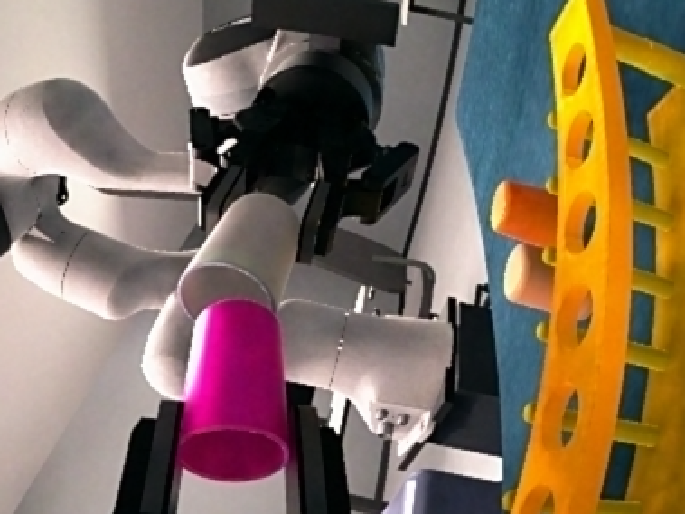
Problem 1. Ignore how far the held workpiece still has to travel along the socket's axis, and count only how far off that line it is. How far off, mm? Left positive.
-6.9 mm

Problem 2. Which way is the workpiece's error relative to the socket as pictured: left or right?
Right

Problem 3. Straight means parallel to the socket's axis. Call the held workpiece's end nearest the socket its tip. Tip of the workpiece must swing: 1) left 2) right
2

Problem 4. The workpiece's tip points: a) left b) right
a

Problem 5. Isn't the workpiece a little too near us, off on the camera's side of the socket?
No
